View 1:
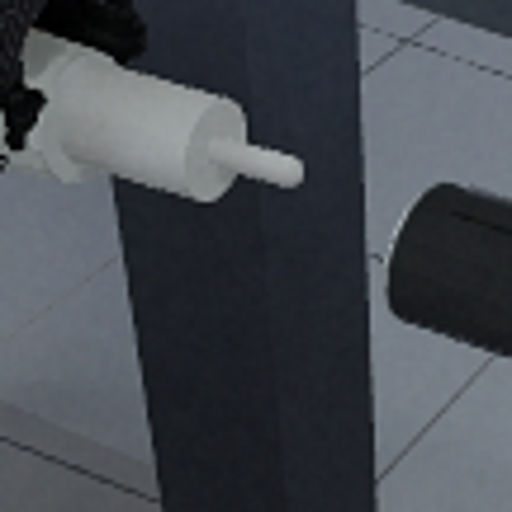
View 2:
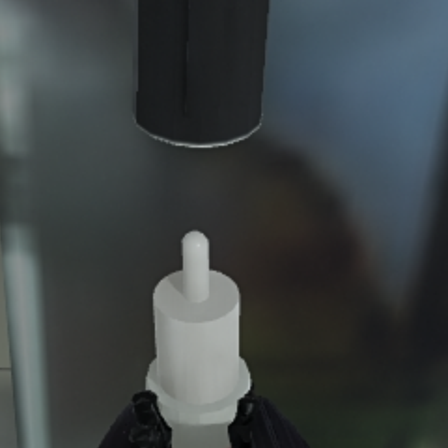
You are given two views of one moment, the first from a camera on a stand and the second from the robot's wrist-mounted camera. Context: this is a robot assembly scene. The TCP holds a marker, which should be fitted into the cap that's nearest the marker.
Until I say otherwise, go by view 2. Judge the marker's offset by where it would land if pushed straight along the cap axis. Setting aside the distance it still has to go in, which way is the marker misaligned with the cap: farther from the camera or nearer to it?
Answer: Nearer

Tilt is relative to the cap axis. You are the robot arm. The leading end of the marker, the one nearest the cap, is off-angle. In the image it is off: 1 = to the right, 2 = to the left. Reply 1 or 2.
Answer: 2

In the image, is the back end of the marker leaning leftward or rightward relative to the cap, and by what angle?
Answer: Rightward, 3°

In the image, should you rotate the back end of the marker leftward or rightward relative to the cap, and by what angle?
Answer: Leftward, 3°
